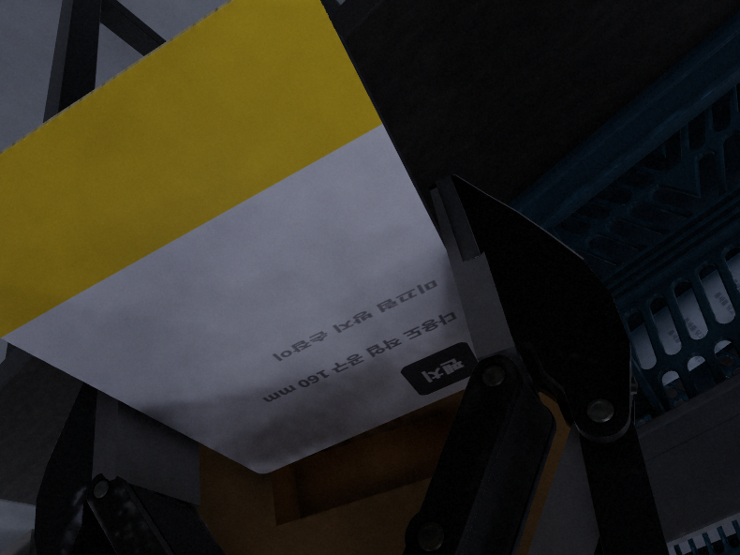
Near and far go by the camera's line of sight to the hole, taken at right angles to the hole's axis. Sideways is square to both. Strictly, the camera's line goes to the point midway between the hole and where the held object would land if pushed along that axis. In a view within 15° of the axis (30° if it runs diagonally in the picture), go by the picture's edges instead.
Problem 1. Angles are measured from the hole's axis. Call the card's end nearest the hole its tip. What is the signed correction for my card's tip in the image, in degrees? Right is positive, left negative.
-11°
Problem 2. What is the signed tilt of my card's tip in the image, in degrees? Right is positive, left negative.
11°
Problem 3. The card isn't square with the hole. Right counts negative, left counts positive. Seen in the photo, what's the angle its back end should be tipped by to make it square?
-11°
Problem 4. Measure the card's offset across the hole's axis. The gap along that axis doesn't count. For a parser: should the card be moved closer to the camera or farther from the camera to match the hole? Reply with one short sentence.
It should be moved closer to the camera.
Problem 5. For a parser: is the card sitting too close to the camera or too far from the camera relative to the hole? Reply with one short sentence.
It is too far from the camera.
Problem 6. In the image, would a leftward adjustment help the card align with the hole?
Yes
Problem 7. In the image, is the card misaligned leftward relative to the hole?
No
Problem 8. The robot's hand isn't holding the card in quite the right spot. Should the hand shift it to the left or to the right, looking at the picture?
It should shift it to the left.
